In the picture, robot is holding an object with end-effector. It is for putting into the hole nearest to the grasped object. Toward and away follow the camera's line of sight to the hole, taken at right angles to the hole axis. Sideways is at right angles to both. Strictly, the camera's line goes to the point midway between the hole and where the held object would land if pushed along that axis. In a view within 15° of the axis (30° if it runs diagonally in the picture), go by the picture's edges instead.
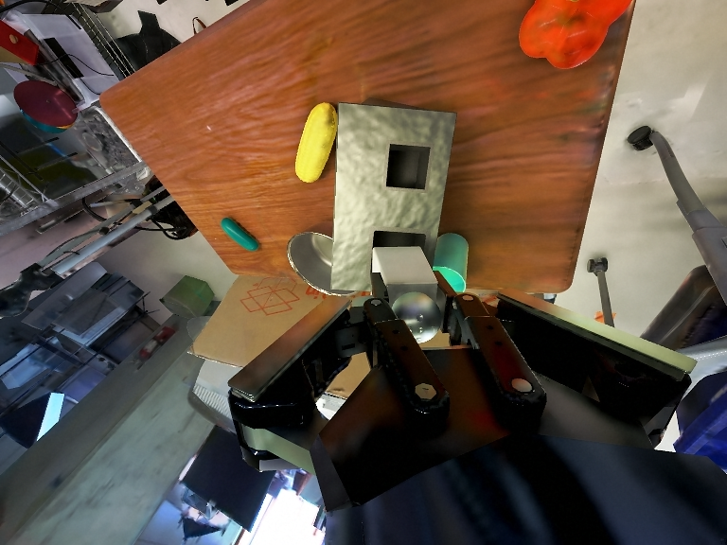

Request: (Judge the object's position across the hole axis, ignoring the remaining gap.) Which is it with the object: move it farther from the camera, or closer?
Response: Move it closer to the camera, 5.9 mm.

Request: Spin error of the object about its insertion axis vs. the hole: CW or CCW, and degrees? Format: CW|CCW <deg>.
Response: CCW 5

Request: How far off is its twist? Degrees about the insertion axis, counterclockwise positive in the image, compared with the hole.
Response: +5

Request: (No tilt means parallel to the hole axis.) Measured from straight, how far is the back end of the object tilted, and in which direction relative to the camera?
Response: 4°, away from the camera

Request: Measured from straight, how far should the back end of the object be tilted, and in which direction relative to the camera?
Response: 4°, toward the camera

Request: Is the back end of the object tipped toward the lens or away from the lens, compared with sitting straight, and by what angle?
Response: Away from the lens, 4°

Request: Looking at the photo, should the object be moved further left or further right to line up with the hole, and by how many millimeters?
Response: Further right, 4.5 mm

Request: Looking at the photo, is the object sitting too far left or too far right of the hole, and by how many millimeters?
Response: Too far left, 4.5 mm
